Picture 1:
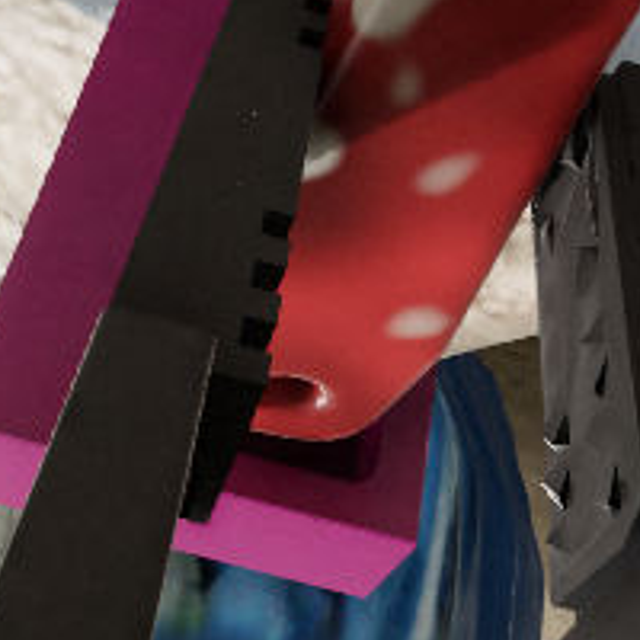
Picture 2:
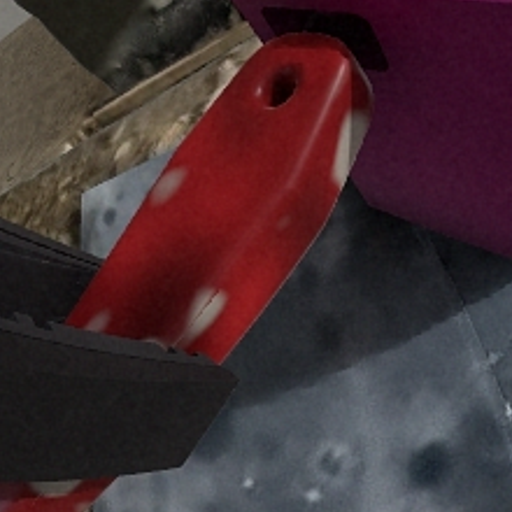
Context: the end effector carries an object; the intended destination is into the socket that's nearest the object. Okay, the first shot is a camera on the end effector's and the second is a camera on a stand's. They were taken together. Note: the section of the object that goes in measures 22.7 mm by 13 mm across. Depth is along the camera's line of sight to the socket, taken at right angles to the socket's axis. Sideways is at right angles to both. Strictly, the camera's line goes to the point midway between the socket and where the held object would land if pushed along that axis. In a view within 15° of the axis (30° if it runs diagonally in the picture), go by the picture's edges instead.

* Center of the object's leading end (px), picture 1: (273, 385)
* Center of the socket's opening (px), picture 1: (288, 403)
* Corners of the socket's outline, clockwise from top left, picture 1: (208, 323), (390, 373), (373, 488), (177, 436)
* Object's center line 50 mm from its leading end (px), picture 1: (399, 149)
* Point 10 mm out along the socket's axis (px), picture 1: (306, 371)
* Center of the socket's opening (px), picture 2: (322, 38)
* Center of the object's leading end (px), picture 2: (329, 52)
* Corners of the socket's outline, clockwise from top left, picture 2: (256, 5), (366, 14), (392, 73), (288, 55)
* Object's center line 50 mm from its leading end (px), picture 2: (158, 313)
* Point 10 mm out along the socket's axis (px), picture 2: (293, 82)
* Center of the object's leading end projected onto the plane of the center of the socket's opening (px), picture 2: (335, 42)
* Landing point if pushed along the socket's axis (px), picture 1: (269, 392)
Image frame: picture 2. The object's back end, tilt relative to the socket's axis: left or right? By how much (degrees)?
Right, 1°
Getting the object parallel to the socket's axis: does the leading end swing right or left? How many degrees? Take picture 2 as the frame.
Right, 1°
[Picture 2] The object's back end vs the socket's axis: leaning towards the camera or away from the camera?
Away
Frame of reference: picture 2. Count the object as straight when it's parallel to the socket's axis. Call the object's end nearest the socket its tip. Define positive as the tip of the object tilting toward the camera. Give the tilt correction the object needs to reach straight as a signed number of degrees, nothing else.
-3
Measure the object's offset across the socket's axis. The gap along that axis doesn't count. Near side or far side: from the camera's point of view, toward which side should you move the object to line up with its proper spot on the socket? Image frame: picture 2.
Far side
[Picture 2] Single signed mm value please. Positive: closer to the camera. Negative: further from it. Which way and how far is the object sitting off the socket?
1.3
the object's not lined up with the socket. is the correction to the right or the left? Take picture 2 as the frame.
to the left
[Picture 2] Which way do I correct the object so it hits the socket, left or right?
left
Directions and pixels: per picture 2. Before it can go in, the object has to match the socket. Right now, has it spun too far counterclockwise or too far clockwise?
counterclockwise
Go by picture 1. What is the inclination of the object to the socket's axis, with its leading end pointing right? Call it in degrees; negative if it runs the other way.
0
